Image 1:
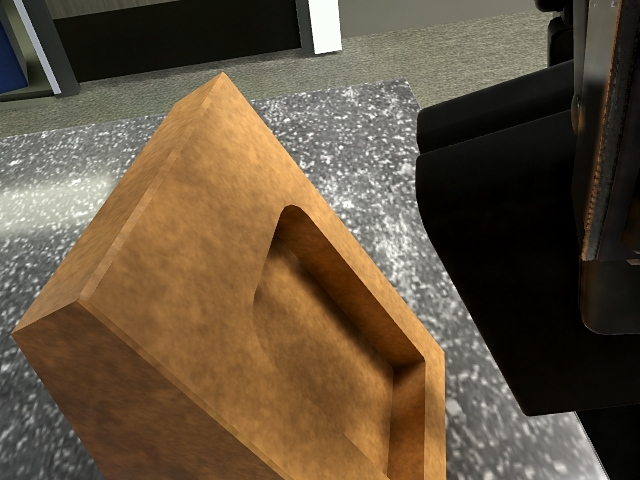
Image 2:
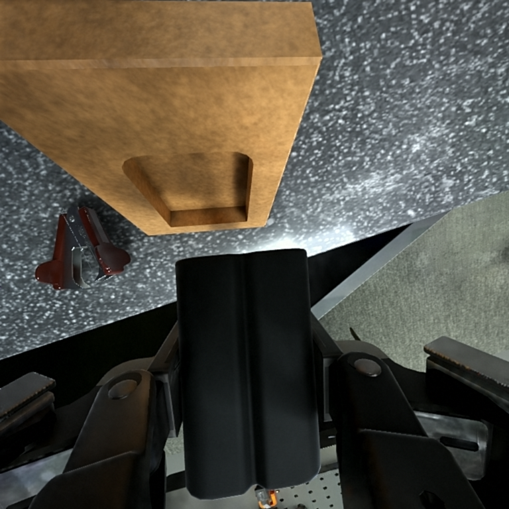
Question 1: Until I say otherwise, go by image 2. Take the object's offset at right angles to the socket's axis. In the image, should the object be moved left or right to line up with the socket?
Left

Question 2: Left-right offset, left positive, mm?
-15 mm

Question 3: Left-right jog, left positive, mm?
15 mm

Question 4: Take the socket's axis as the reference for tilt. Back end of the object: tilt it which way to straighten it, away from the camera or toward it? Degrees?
Toward the camera, 6°

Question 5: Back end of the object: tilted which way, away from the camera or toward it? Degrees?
Away from the camera, 6°

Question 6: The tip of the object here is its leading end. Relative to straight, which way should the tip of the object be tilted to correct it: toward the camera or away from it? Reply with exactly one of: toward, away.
away
